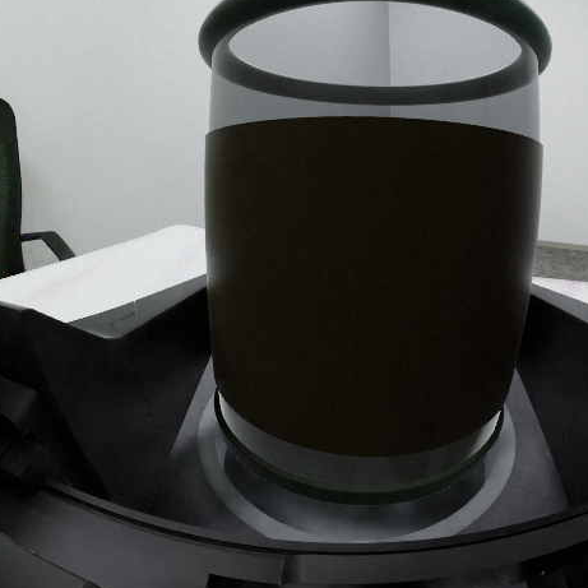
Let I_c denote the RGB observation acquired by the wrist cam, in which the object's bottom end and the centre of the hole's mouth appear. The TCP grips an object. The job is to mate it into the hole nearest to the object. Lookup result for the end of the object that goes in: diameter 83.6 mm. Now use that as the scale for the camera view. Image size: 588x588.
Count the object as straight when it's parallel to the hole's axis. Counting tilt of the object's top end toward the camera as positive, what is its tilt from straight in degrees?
-7.6°
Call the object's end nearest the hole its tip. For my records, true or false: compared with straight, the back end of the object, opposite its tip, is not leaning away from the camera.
False
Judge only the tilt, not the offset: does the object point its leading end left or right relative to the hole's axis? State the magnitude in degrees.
left, 0.9°
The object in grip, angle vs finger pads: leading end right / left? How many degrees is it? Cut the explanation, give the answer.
left, 0.6°
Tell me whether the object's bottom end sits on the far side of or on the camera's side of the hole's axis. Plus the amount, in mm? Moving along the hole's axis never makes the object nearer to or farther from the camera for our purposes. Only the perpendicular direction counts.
far side, 0.4 mm
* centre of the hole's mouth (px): (358, 418)
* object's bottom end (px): (359, 402)
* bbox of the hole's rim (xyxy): [215, 345, 499, 540]
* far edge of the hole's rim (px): (363, 345)
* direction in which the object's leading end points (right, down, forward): [-0.03, 1.00, 0.07]
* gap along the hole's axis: 6.3 mm
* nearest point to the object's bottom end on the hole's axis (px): (359, 403)
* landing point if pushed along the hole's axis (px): (358, 417)
